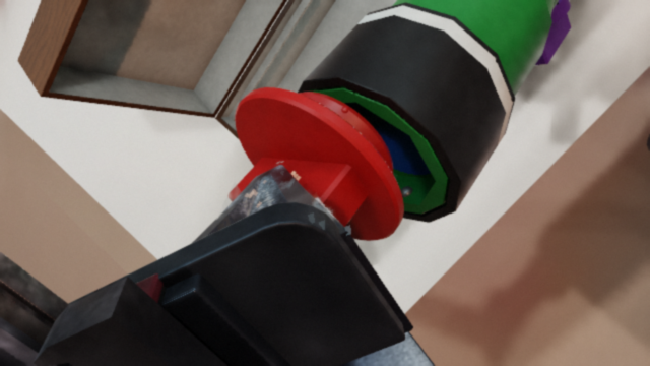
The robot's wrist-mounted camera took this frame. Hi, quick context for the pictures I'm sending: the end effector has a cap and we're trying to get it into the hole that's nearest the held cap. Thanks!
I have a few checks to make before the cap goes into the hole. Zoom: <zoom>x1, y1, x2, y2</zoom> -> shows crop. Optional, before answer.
<zoom>220, 0, 550, 330</zoom>
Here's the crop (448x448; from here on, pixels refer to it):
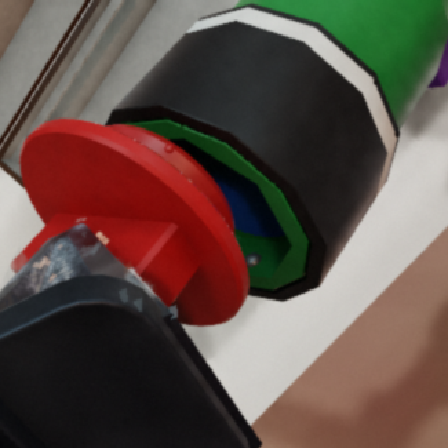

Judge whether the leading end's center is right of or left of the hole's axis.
Left

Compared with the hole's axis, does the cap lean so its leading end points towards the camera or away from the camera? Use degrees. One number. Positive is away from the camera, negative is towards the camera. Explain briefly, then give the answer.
Leading end at [158, 195]
10 mm back along its center line: [133, 225]
If it were straight, that would be at [132, 226]
The difference has a component of 0.8 px towards the camera
At about 1.91 px/mm, that's 0.8 / 1.91 = 0.4 mm
Its tail end leans asin(0.4 / 10) = 2° that way, so its leading end points away from the camera
=> 2

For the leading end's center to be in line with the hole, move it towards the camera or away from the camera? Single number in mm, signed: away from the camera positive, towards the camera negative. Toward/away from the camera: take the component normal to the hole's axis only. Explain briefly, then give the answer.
Leading end at [158, 195], hole at [201, 211]
Gap along the axis ≈ 5.0 mm
Pushed straight in, it lands at [171, 180]
Its miss has a component of 5.3 px towards the camera
Scale that way ≈ 2.16 px/mm
Offset = 5.3 / 2.16 = 2.5 mm
=> 2.5
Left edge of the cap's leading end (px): [87, 136]
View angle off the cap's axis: 59°
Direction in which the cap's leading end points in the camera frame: [0.57, -0.70, 0.44]
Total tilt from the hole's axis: 2°
